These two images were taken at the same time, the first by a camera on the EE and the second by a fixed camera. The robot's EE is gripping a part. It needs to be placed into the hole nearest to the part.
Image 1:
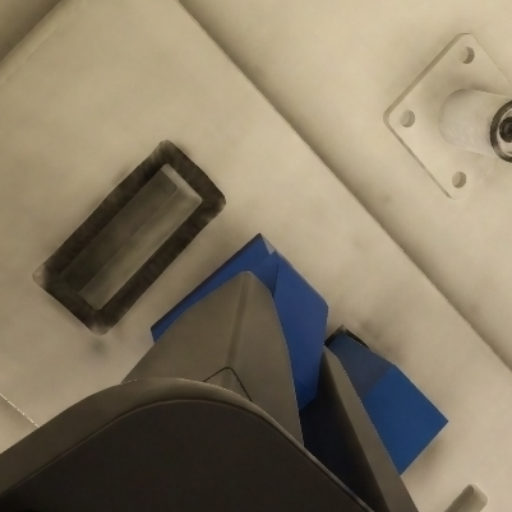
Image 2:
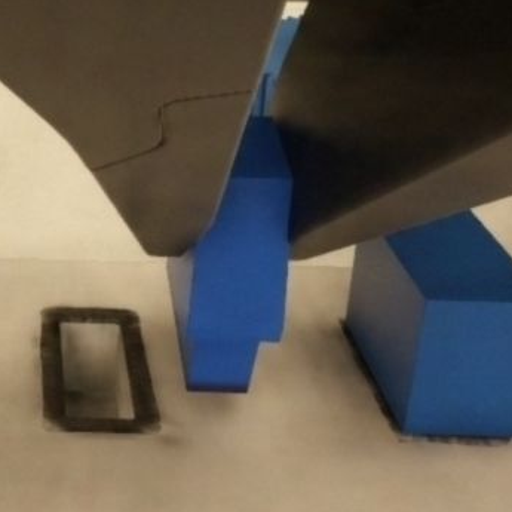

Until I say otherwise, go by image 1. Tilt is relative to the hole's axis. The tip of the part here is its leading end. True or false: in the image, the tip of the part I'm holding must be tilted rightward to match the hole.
False
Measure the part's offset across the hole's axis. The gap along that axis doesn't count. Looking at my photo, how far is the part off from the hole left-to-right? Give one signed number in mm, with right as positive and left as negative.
+10 mm
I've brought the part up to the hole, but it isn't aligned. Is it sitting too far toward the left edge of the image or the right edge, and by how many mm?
The right edge, 10 mm
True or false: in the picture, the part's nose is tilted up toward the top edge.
True
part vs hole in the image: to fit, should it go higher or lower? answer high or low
high
